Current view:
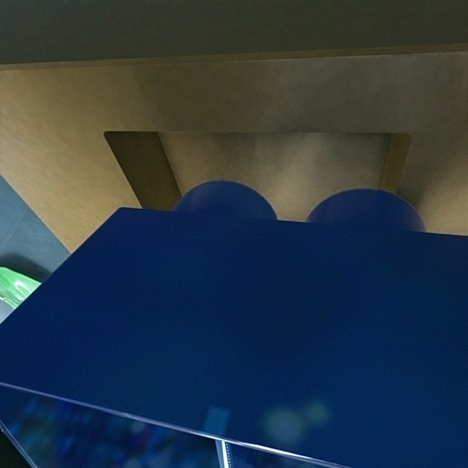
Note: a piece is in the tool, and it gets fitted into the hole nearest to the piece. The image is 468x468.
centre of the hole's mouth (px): [257, 229]
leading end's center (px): [291, 278]
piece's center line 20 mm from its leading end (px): [279, 335]
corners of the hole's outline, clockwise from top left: [101, 130], [413, 133], [365, 297], [179, 277]
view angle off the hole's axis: 54 degrees
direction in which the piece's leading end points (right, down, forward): [0.26, -0.56, 0.79]
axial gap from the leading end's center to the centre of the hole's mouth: 12 mm
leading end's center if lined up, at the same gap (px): [249, 263]
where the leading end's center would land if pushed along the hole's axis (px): [295, 243]
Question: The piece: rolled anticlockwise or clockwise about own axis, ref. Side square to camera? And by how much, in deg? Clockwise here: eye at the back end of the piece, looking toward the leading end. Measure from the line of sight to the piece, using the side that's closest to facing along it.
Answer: 8 degrees anticlockwise
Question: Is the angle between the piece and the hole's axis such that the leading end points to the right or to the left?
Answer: right
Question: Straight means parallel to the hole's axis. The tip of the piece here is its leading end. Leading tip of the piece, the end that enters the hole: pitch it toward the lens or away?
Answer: Toward the lens
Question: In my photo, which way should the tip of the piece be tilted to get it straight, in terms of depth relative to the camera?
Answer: Toward the camera
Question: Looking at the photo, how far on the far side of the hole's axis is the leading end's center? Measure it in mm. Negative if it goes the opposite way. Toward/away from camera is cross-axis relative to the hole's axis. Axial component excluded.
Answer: 4
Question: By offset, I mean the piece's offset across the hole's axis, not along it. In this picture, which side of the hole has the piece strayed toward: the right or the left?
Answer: It has strayed toward the right.
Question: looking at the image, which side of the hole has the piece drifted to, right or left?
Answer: right
